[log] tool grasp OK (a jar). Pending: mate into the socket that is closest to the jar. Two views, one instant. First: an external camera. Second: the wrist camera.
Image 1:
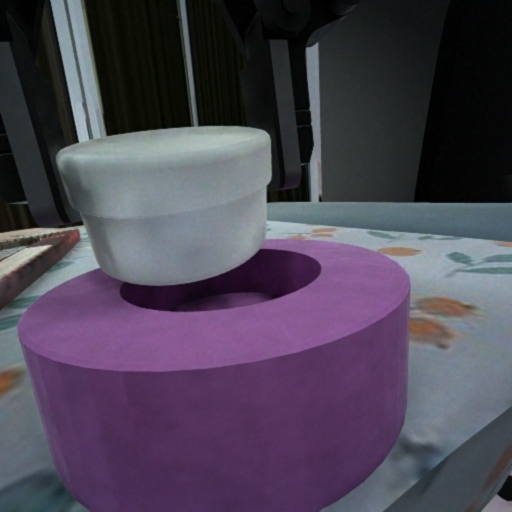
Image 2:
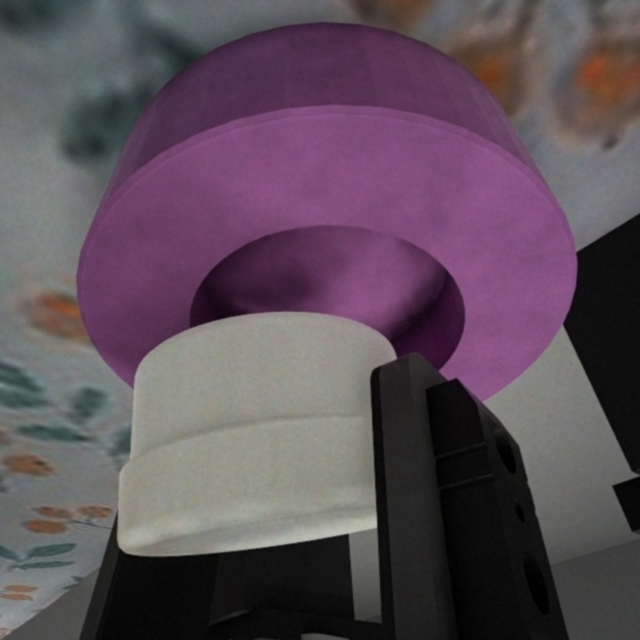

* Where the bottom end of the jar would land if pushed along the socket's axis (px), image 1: [189, 269]
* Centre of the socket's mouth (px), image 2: [328, 337]
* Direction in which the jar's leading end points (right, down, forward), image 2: [-0.14, -0.88, 0.46]
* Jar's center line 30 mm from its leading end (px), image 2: [287, 533]
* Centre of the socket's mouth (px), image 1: [223, 270]
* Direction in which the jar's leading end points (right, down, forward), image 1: [0.06, 0.88, 0.47]
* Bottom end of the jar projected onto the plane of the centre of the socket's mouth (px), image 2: [271, 336]
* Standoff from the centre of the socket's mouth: 9 mm
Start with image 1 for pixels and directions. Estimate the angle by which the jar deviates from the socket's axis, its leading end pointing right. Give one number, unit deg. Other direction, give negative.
1
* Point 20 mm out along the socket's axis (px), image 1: [215, 203]
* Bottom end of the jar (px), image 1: [185, 240]
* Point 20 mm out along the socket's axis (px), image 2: [333, 420]
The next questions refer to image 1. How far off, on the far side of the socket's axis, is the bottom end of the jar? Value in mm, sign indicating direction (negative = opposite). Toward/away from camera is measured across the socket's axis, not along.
7
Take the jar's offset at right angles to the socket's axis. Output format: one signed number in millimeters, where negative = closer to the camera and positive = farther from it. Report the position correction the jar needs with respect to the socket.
-7
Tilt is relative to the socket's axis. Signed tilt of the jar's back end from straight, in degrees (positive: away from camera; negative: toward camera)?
-15°
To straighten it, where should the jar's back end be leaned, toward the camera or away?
It should be leaned away from the camera.
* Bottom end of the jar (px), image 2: [270, 371]
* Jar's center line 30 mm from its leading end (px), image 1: [167, 138]
